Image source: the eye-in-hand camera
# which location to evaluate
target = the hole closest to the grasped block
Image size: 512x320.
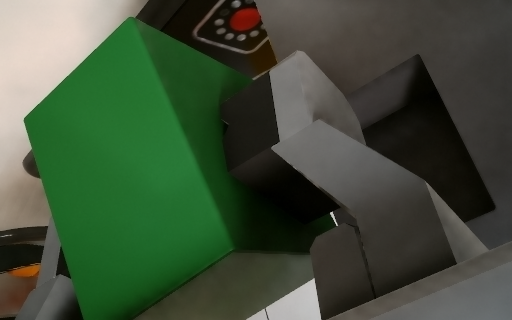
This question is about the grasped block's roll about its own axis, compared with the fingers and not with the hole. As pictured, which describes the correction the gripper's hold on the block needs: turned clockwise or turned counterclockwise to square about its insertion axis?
It needs to be turned clockwise.
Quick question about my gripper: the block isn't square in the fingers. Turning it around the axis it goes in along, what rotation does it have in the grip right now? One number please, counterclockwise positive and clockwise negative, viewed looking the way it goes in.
6°
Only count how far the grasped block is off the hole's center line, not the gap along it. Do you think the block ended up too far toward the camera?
No
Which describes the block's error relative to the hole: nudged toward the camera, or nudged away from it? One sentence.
It's nudged away from the camera.
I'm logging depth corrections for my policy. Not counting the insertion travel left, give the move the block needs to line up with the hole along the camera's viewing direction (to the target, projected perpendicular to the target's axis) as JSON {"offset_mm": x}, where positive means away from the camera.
{"offset_mm": -11.3}
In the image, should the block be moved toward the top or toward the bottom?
Top
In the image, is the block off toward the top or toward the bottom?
Bottom
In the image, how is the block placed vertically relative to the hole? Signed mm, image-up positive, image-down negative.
-20.2 mm
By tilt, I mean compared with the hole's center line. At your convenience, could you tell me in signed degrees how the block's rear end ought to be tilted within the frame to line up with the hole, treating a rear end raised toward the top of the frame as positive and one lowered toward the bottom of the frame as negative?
+2°
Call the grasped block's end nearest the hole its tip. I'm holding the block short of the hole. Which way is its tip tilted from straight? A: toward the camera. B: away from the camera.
B
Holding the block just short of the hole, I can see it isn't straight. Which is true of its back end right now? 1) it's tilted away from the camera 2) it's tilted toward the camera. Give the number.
2
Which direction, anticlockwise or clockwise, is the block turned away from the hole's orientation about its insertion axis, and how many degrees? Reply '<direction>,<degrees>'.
anticlockwise,7
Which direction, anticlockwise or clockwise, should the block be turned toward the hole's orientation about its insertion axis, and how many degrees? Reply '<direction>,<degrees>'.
clockwise,7
